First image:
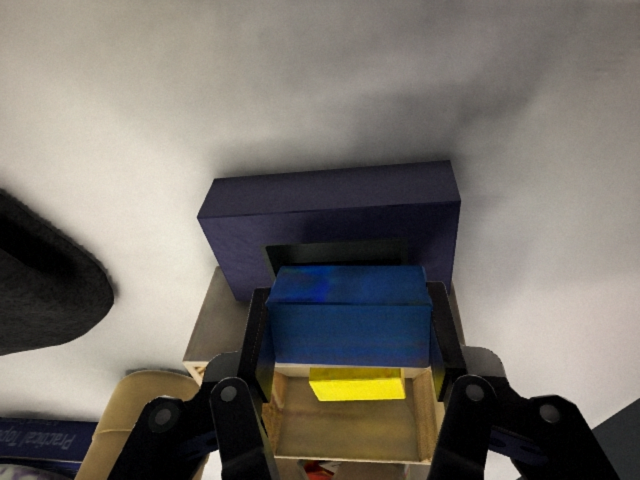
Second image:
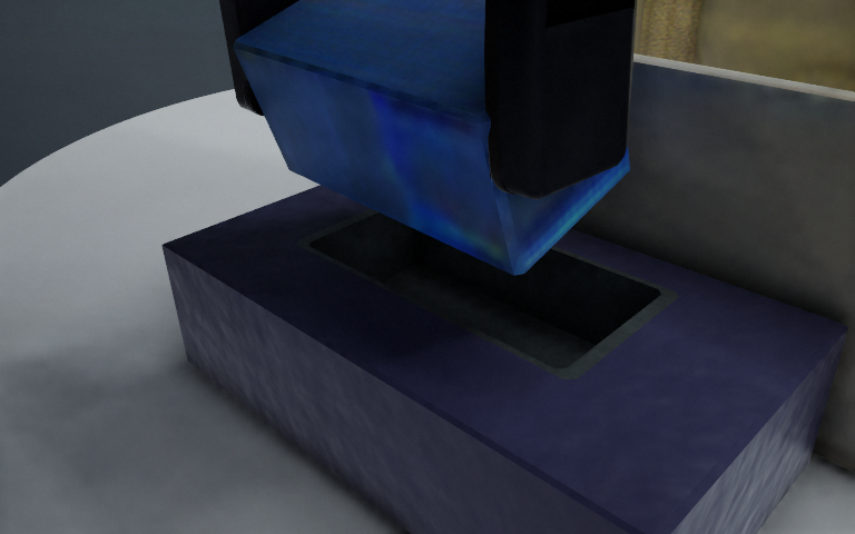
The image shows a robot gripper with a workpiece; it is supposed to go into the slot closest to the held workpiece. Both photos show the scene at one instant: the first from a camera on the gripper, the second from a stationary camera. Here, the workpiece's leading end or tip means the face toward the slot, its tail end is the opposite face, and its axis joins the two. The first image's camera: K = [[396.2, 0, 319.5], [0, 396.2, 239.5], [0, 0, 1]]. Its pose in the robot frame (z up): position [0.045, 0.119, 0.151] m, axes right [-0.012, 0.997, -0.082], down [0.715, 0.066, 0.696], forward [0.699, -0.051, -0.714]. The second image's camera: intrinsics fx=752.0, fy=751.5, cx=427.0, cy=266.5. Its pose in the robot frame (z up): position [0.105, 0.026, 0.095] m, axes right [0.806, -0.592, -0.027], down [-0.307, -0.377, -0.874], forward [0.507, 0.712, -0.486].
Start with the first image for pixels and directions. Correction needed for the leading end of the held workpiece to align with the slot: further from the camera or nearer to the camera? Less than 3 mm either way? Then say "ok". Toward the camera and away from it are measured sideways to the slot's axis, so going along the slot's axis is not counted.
ok
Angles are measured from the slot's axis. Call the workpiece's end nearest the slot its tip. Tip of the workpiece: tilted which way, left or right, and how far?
2.6° to the right
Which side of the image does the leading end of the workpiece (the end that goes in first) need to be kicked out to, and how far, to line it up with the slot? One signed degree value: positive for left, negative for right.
2.6°
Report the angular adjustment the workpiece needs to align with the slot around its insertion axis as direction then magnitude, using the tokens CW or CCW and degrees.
CCW 2.3
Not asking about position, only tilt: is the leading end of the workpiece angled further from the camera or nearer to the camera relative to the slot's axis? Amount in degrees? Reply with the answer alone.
18.2 deg further
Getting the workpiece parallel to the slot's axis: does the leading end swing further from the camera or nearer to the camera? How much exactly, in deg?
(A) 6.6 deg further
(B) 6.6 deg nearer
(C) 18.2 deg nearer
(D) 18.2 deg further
C
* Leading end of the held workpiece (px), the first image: [352, 294]
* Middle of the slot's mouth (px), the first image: [335, 265]
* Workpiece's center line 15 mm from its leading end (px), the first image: [350, 315]
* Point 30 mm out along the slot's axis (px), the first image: [331, 320]
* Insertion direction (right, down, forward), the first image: [0.08, -0.70, 0.71]
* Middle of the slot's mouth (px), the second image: [472, 266]
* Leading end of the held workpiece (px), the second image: [443, 171]
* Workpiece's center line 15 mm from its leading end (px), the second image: [422, 98]
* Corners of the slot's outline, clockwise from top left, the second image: [304, 243], [413, 197], [666, 292], [561, 371]
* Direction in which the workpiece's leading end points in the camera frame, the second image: [0.25, 0.71, 0.65]
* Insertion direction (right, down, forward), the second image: [0.03, 0.87, 0.49]
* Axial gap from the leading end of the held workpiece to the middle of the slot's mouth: 16.1 mm
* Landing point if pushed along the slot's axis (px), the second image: [445, 251]
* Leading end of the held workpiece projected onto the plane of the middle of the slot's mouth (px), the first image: [352, 266]
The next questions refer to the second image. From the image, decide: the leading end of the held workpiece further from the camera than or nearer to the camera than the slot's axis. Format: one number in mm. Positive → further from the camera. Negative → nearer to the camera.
6.1
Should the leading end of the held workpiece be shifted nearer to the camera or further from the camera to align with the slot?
Nearer
